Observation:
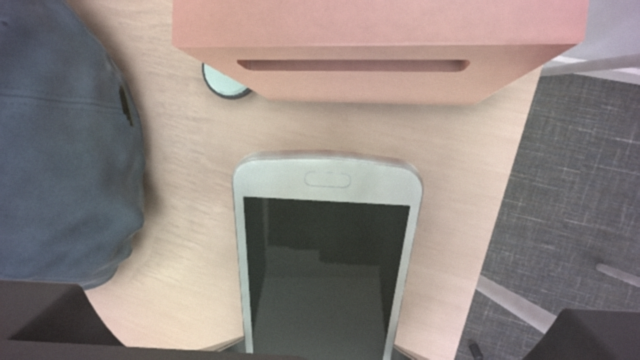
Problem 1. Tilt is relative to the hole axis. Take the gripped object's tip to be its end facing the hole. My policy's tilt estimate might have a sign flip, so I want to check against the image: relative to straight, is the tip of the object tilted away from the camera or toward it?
The tip is tilted toward the camera.

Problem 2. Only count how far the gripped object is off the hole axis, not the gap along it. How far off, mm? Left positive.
4 mm

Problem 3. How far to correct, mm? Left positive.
-4 mm

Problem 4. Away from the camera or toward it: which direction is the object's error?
Away from the camera.

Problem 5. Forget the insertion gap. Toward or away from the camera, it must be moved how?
Toward the camera

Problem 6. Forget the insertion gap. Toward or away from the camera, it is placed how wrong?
Too far away from the camera
